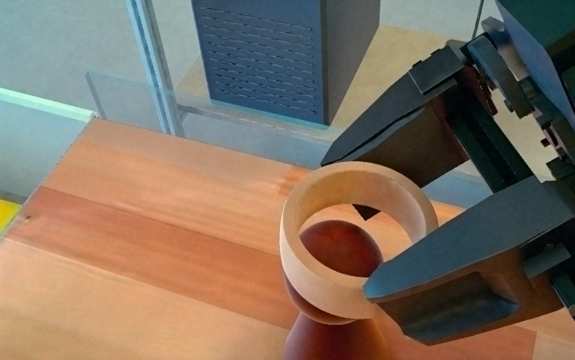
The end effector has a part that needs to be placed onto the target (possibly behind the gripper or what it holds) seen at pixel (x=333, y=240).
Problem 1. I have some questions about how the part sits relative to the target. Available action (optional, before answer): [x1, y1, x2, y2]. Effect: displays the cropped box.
[290, 150, 500, 360]
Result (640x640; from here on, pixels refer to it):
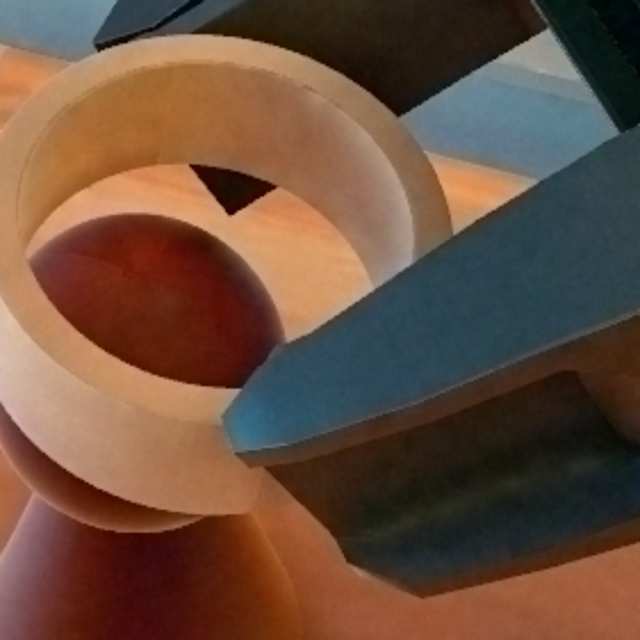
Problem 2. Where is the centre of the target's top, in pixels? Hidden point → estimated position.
(133, 275)
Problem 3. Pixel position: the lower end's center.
(196, 313)
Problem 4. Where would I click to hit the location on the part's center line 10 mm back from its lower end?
(208, 250)
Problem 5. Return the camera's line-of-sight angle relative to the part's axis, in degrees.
34 deg
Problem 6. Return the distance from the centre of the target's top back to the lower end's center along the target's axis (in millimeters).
3.6 mm
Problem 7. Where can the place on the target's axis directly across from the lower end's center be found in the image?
(132, 252)
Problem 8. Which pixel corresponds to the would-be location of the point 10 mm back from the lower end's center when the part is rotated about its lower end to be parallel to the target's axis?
(197, 248)
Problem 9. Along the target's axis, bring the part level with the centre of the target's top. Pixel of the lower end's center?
(195, 335)
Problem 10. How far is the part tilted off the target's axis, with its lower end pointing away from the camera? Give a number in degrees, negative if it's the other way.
1
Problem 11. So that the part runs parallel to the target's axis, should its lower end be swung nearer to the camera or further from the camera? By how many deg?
nearer, 1 deg
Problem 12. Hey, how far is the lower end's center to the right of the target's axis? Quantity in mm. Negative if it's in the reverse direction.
5.8
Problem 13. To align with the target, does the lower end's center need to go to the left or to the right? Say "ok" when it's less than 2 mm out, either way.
left
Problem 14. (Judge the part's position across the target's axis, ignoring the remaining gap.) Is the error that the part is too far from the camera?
No
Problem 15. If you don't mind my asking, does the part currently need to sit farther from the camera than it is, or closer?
farther
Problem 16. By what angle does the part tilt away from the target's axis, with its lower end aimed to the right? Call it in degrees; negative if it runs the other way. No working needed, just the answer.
-6
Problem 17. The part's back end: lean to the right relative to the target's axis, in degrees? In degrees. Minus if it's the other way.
6
